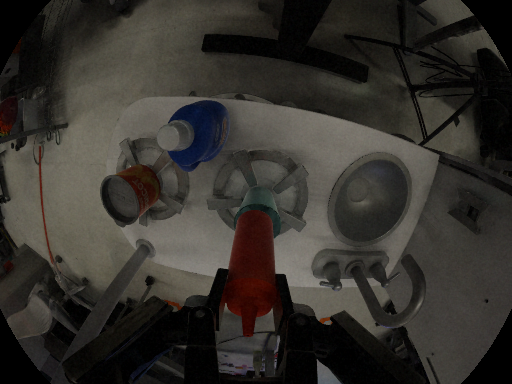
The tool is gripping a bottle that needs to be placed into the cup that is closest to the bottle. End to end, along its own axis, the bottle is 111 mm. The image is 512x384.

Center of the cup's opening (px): (257, 225)
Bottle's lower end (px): (254, 224)
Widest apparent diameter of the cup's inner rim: 46 px
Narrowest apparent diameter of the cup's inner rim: 38 px
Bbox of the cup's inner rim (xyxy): [234, 204, 280, 243]
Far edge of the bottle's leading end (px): (253, 238)
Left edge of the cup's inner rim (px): (234, 223)
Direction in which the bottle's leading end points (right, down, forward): [0.03, -0.41, 0.91]
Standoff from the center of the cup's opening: 8.5 mm
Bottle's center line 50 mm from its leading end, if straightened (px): (251, 258)
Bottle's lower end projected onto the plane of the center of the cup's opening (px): (255, 220)
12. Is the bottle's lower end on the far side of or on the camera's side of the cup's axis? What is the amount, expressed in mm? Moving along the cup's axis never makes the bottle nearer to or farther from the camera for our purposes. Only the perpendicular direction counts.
Camera's side, 5.4 mm
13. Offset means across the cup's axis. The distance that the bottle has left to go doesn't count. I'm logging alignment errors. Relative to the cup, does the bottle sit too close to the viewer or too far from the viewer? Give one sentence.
It sits too close to the viewer.
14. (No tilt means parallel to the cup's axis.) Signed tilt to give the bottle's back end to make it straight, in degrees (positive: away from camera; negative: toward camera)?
-3.3°
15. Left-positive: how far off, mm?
2.7 mm
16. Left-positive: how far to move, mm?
-2.7 mm
